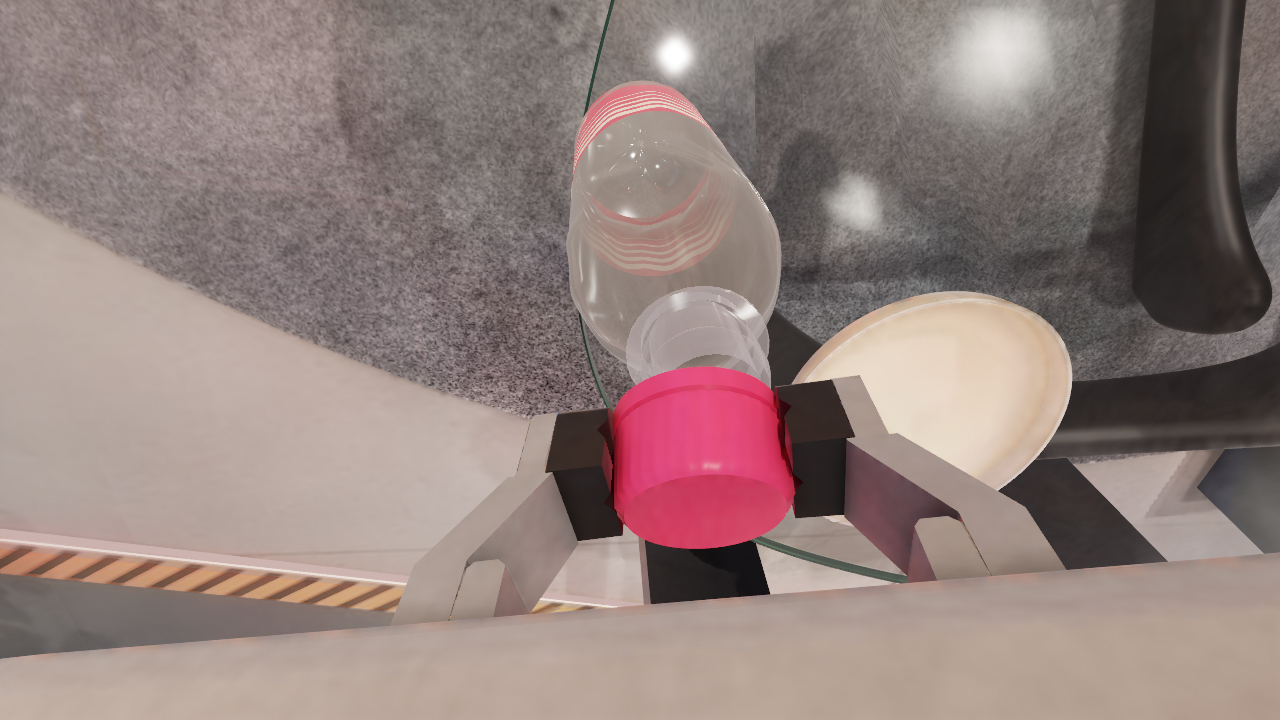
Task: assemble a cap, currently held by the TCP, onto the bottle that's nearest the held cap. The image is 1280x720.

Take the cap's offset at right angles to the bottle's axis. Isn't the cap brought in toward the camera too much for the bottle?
Yes
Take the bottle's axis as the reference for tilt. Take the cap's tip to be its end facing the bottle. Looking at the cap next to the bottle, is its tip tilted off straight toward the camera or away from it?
Its tip is tilted off toward the camera.
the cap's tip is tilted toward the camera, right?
yes
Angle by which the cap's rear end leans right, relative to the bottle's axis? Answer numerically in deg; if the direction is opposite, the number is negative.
-6.5
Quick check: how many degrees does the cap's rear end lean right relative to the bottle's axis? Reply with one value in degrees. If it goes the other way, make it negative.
-6.5
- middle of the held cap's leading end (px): (695, 419)
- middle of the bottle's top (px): (710, 398)
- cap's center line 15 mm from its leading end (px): (702, 492)
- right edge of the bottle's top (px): (772, 383)
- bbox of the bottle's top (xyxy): [648, 345, 772, 445]
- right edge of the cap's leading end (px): (779, 407)
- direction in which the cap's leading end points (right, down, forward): [-0.02, -0.76, 0.65]
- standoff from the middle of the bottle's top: 10.0 mm
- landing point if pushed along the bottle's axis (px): (688, 388)
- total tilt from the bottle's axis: 16.3°
